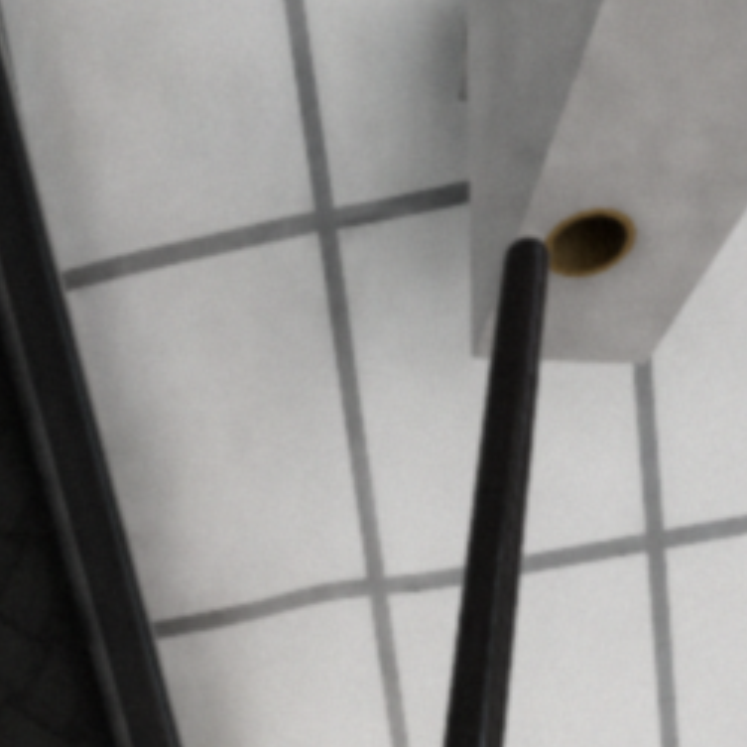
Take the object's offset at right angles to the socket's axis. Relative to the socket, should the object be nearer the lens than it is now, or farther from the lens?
Farther
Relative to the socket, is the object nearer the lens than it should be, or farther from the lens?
Nearer
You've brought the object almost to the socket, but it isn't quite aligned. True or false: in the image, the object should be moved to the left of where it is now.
False
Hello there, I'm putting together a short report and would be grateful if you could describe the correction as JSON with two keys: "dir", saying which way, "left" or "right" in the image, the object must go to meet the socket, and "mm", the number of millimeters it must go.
{"dir": "right", "mm": 5.3}
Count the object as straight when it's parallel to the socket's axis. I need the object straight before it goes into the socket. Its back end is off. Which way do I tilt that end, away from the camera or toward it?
Away from the camera.
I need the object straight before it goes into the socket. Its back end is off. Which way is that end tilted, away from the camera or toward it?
Toward the camera.
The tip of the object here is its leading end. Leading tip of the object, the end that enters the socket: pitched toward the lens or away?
Away
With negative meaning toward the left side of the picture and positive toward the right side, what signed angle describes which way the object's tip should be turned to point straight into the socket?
-6.6°
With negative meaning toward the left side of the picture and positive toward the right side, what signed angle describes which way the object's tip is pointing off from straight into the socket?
+6.6°
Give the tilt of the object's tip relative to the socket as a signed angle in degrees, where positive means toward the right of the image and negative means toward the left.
+6.6°
